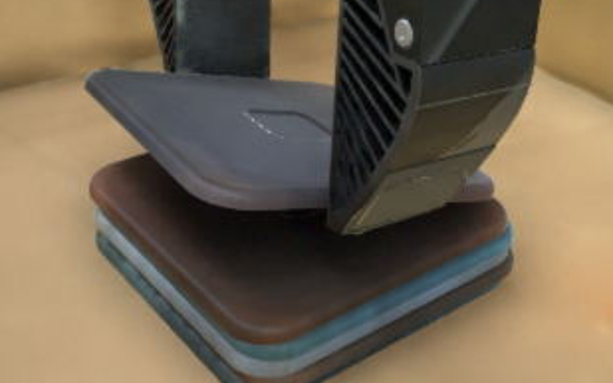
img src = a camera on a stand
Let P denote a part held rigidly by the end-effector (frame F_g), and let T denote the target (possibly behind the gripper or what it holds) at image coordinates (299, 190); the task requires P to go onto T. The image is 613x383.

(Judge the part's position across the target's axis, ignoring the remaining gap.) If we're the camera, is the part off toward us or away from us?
away from us
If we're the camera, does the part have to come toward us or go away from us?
toward us
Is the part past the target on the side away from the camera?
Yes
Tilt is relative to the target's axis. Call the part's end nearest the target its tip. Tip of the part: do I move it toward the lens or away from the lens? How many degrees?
Away from the lens, 10.5°
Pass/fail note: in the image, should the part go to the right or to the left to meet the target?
To the right
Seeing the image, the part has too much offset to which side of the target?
The left
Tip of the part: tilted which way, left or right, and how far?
10.9° to the left
